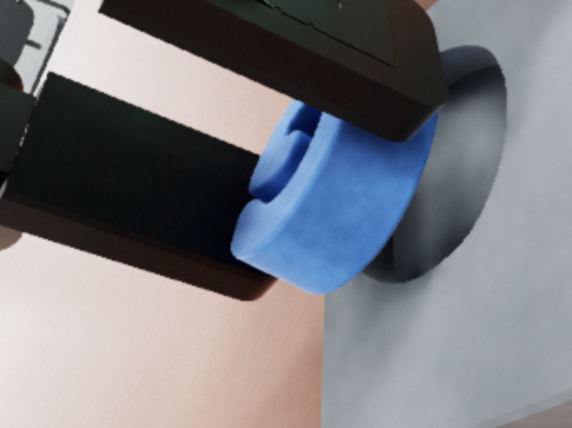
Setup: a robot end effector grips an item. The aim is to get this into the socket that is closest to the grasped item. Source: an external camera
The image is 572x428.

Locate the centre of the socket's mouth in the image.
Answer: (421, 163)

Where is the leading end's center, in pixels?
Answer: (368, 189)

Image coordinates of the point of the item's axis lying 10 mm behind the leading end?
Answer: (305, 155)

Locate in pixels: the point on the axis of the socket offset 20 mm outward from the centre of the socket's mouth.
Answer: (298, 114)

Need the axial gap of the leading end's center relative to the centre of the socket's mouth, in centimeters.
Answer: 0.69

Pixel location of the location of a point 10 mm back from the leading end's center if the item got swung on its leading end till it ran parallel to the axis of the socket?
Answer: (304, 166)

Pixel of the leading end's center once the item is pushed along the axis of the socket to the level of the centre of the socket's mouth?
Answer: (409, 204)

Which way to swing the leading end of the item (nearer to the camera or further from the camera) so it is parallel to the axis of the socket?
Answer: Further

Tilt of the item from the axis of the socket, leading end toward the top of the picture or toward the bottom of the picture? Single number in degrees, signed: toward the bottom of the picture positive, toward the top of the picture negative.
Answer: +7

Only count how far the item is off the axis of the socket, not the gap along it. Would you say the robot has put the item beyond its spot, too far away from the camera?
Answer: No

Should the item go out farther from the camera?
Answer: Yes

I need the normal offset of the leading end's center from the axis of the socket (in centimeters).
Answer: 0.60

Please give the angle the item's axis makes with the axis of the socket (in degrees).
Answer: 12
